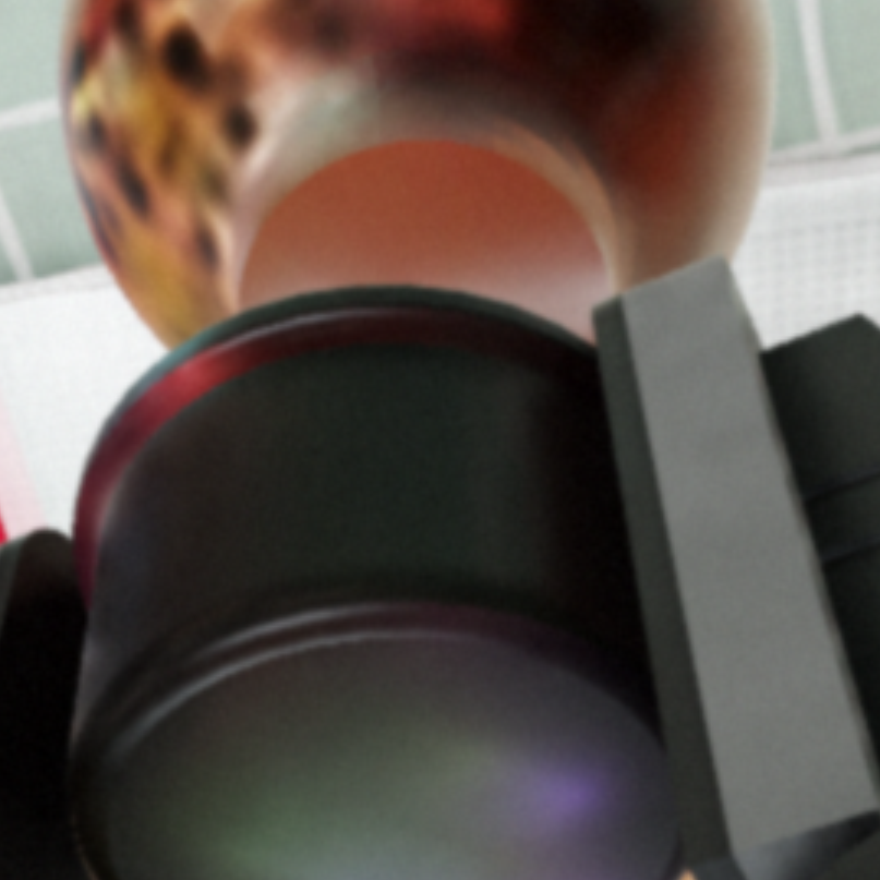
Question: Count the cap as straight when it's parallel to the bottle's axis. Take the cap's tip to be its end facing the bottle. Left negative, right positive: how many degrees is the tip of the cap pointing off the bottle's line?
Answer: -2°
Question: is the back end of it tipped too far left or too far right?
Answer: right
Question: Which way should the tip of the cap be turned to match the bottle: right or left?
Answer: Right
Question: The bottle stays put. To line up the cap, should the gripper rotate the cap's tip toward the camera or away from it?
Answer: Rotate the tip 7° away from the camera.
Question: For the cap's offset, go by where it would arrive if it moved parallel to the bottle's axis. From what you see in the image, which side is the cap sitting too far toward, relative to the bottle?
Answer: The left
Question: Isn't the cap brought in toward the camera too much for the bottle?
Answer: Yes
